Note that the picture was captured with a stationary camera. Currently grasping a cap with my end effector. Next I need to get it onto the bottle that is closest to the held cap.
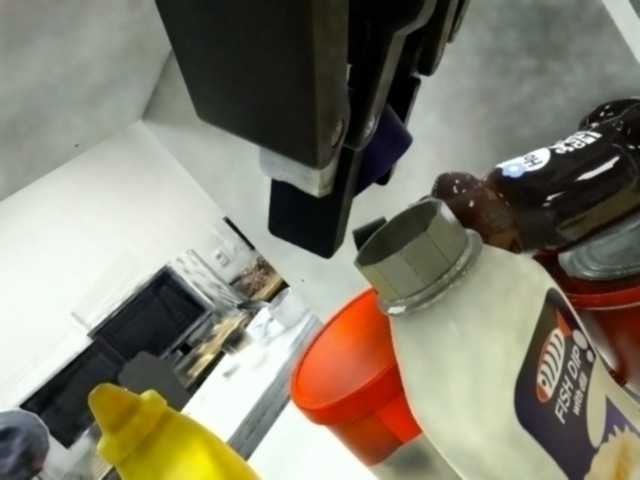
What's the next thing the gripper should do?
Shift the cap 1.7 mm left and 1.2 mm away from the camera. Then guide it straight on.

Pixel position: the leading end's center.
[359, 179]

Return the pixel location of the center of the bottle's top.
[396, 232]

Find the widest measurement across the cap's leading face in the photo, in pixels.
132

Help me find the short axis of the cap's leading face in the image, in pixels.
21

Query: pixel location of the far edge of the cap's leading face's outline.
[354, 172]

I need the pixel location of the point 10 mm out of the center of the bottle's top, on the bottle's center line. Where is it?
[377, 209]

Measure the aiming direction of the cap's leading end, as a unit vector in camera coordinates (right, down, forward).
[0.62, 0.76, 0.21]
